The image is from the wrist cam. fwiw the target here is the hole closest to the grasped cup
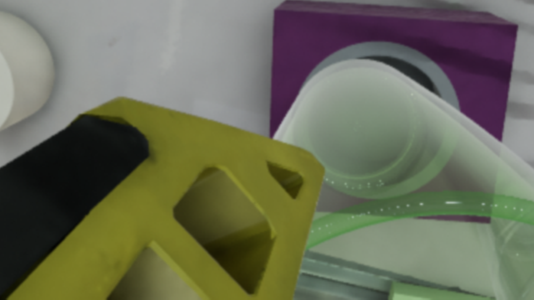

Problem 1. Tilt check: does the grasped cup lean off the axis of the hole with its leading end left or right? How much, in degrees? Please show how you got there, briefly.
Leading end at (358, 123)
50 mm back along its center line: (370, 175)
If it were straight, that would be at (362, 179)
The difference has a component of 8.3 px right
At about 2.94 px/mm, that's 8.3 / 2.94 = 2.8 mm
Its back end leans asin(2.8 / 50) = 3° that way, so its leading end points left
=> left, 3°
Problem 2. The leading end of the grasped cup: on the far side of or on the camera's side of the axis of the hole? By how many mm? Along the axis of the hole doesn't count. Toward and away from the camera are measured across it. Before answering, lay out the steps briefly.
Leading end at (358, 123), hole at (376, 123)
Gap along the axis ≈ 14.8 mm
Pushed straight in, it lands at (357, 112)
Its miss has a component of 12.8 px towards the camera
Scale that way ≈ 1.96 px/mm
Offset = 12.8 / 1.96 = 6.5 mm
=> camera's side, 6.5 mm
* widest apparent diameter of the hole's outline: 139 px
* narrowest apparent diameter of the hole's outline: 130 px
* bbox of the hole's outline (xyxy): [307, 55, 446, 186]
